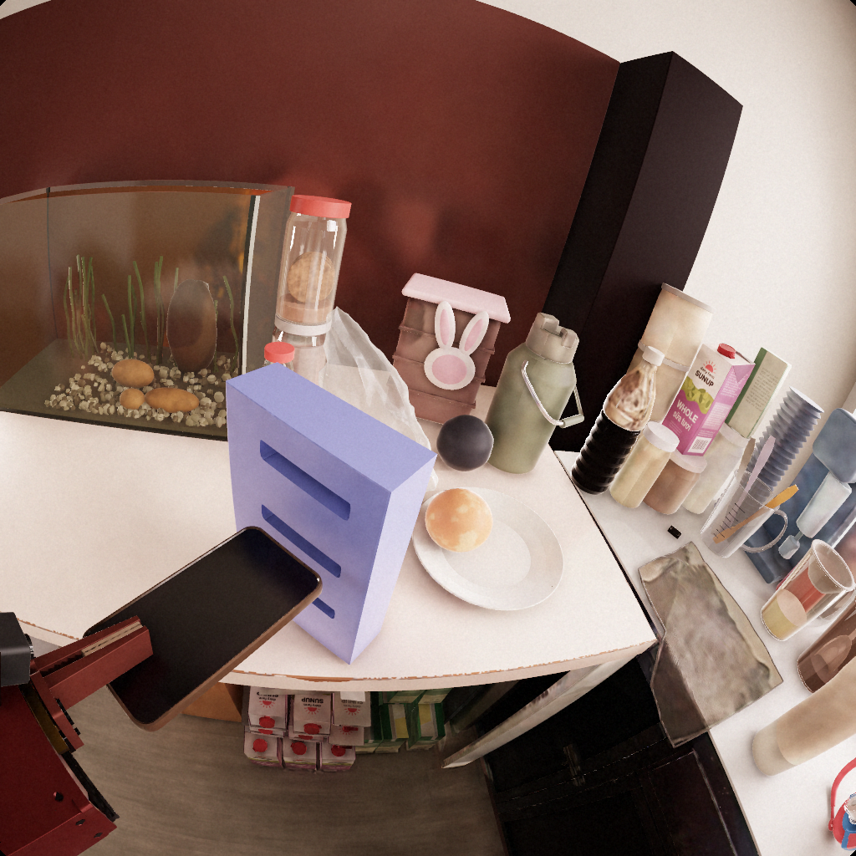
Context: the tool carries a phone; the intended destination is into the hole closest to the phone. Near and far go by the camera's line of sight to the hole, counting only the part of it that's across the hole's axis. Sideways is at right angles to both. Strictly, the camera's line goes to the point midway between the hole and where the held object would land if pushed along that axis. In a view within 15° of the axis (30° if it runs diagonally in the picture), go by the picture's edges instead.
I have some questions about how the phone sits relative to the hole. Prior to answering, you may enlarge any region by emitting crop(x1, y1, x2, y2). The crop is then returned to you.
crop(50, 400, 400, 750)
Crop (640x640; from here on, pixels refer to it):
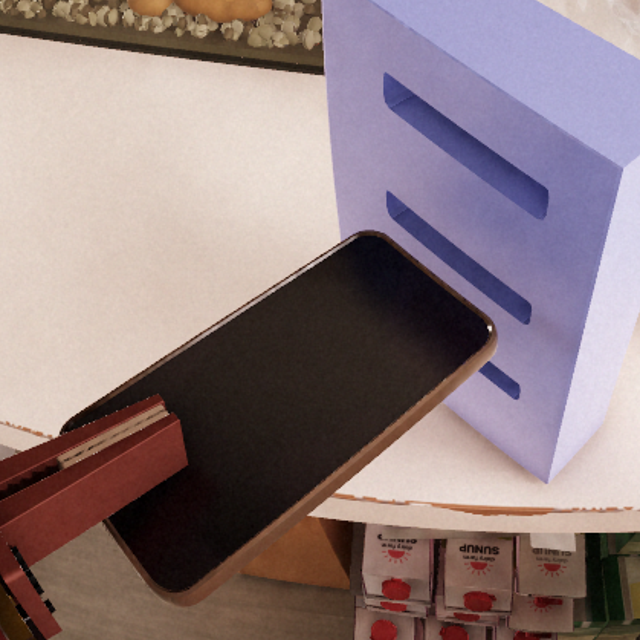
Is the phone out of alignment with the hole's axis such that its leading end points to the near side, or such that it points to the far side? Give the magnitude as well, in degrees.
1° to the far side
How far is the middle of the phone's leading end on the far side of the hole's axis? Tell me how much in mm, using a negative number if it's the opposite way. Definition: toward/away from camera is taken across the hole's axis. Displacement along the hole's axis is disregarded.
-4.6
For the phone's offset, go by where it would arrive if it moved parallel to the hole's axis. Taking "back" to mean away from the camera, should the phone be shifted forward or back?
back
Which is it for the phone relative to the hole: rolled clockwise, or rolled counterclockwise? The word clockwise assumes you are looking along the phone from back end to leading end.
counterclockwise
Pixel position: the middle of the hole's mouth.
(453, 257)
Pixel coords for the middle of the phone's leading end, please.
(436, 280)
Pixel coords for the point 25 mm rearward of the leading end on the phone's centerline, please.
(389, 316)
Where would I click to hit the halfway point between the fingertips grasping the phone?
(170, 431)
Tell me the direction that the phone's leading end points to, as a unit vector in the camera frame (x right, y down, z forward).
[0.51, -0.35, 0.79]
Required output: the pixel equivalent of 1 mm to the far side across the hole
1.1
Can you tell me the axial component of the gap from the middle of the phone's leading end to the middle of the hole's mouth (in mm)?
14.6
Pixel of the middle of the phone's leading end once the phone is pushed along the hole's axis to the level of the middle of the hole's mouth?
(462, 260)
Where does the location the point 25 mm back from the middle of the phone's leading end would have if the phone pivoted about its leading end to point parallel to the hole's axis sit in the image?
(389, 317)
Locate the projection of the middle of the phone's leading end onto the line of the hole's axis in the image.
(427, 276)
